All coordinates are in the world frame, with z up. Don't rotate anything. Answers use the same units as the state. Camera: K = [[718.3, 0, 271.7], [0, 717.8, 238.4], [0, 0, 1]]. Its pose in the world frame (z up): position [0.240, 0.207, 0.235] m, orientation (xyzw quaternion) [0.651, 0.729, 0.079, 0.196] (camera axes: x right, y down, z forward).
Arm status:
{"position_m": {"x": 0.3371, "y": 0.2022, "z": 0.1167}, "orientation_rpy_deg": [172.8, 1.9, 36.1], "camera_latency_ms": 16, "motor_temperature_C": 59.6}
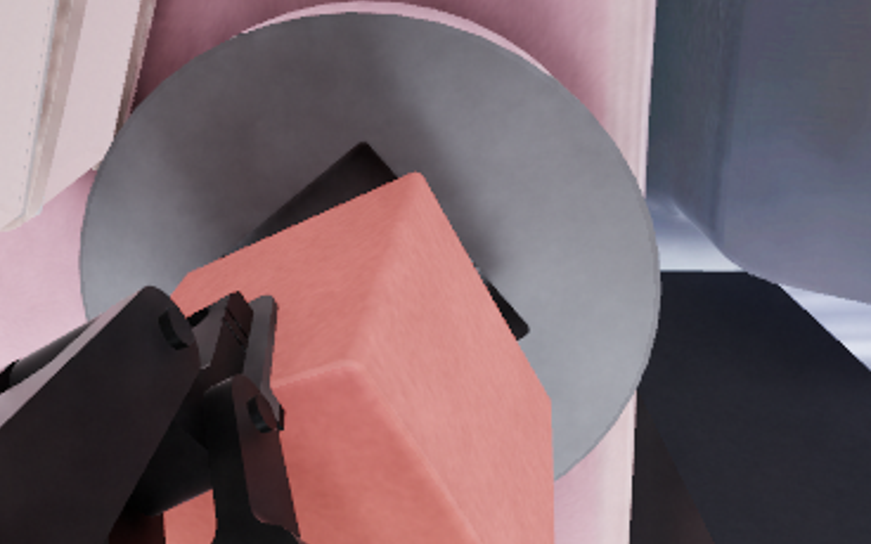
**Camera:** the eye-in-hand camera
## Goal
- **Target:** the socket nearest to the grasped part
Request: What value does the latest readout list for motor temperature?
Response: 59.6 C
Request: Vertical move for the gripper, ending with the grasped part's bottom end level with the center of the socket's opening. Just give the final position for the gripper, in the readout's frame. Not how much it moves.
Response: {"x": 0.3371, "y": 0.2022, "z": 0.0866}
